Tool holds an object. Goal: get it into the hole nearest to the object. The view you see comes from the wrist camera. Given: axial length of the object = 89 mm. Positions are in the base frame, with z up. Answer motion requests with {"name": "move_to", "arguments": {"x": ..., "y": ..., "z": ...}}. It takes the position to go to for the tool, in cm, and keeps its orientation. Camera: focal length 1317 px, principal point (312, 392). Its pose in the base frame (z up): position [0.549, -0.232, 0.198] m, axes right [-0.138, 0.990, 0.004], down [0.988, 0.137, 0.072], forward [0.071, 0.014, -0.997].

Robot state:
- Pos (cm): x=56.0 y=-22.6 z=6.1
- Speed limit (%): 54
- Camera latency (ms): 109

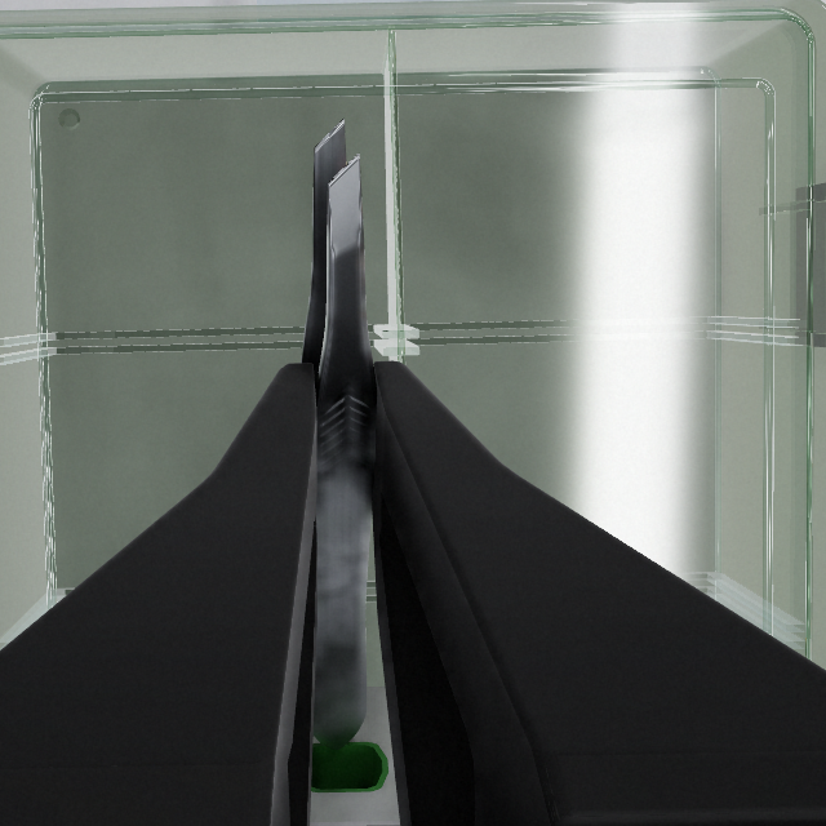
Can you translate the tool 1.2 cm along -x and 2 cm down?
{"name": "move_to", "arguments": {"x": 54.8, "y": -22.6, "z": 4.1}}

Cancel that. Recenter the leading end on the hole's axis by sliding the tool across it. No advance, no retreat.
{"name": "move_to", "arguments": {"x": 56.1, "y": -22.5, "z": 6.3}}
